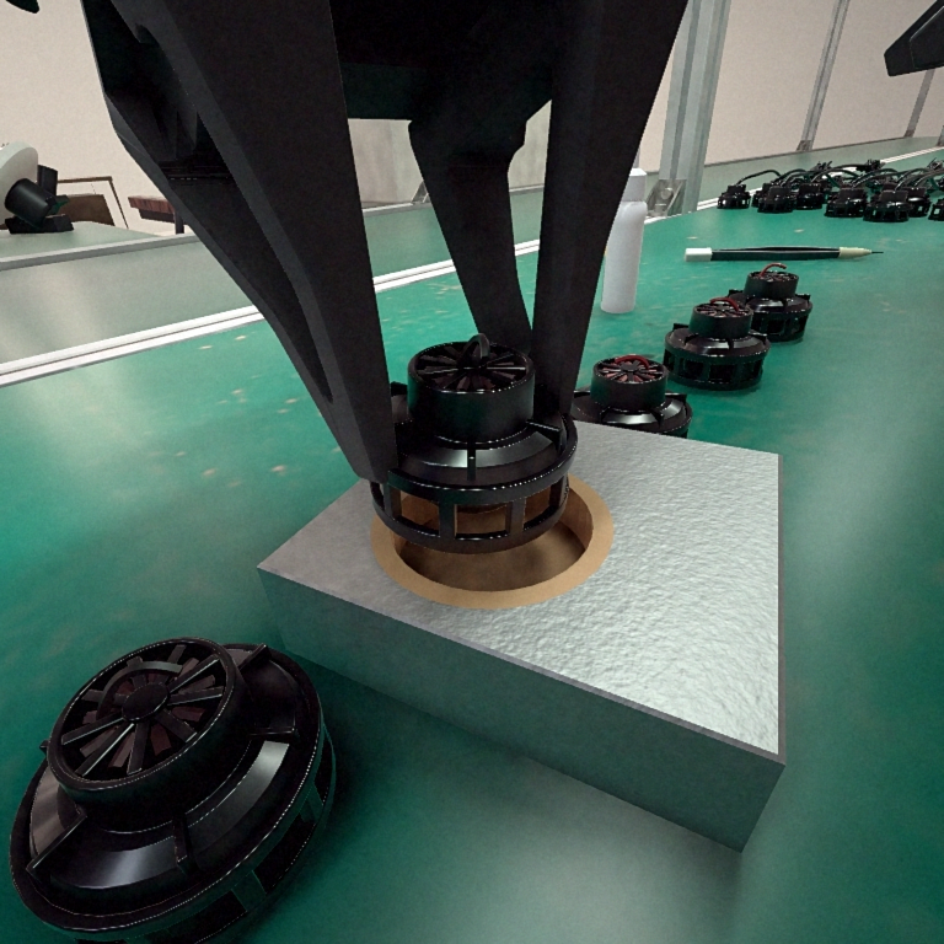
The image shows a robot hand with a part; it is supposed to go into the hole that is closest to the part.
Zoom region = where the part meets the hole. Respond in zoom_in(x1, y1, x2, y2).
zoom_in(250, 230, 720, 700)
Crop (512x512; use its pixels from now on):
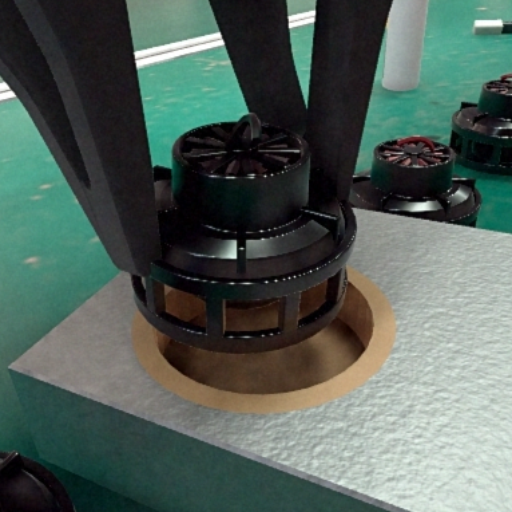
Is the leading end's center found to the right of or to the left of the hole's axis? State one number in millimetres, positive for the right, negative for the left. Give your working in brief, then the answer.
Leading end at (238, 279), hole at (262, 314)
Gap along the axis ≈ 4.6 mm
Pushed straight in, it lands at (240, 300)
Its miss has a component of 21.3 px to the left
Scale that way ≈ 5.45 px/mm
Offset = 21.3 / 5.45 = 3.9 mm
So: -3.9
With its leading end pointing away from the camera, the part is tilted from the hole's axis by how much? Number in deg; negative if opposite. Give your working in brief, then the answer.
Leading end at (238, 279)
30 mm back along its center line: (241, 121)
If it were straight, that would be at (229, 117)
The difference has a component of 3.9 px nearer to the camera
At about 2.08 px/mm, that's 3.9 / 2.08 = 1.9 mm
Its rear end leans asin(1.9 / 30) = 4° that way, so its leading end points further from the camera
So: 4
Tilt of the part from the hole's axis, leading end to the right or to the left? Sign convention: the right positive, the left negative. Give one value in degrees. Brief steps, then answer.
Leading end at (238, 279)
30 mm back along its center line: (241, 121)
If it were straight, that would be at (229, 117)
The difference has a component of 12.1 px to the right
At about 6.54 px/mm, that's 12.1 / 6.54 = 1.9 mm
Its rear end leans asin(1.9 / 30) = 4° that way, so its leading end points to the left
So: -4
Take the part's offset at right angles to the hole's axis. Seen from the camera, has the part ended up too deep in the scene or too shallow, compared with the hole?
Too deep
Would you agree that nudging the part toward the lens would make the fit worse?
No
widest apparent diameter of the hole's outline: 220 px
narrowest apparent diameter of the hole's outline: 137 px
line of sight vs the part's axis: 53°
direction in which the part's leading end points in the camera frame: [-0.02, 0.81, 0.58]
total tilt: 5°
